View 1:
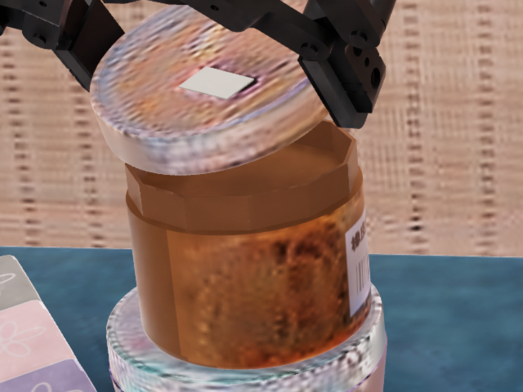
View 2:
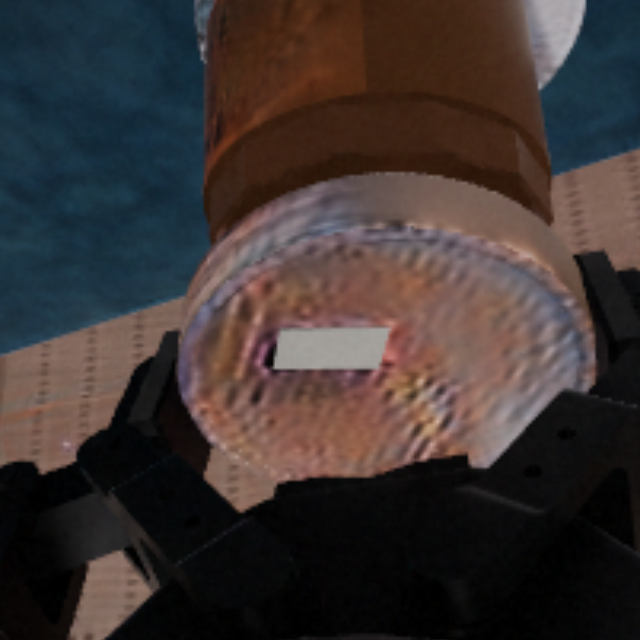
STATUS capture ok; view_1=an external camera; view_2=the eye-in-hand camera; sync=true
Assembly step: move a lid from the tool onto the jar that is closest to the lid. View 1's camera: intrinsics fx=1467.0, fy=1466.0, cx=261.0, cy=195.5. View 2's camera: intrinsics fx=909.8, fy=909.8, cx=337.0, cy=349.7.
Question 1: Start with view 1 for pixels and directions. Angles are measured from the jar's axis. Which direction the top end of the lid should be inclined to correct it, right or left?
It should be inclined to the right.
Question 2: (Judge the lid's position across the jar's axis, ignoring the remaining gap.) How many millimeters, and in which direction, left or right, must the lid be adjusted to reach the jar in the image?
2.5 mm, right
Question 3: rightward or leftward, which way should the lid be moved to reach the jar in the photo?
rightward
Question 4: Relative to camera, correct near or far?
Far
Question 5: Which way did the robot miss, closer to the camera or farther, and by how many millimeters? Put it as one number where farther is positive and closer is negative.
-3.6 mm
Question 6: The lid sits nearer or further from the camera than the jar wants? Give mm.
Nearer, 3.6 mm.
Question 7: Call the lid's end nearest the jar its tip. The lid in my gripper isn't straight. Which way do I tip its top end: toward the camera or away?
Away from the camera.
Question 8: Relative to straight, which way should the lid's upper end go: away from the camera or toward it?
Its upper end should go away from the camera.
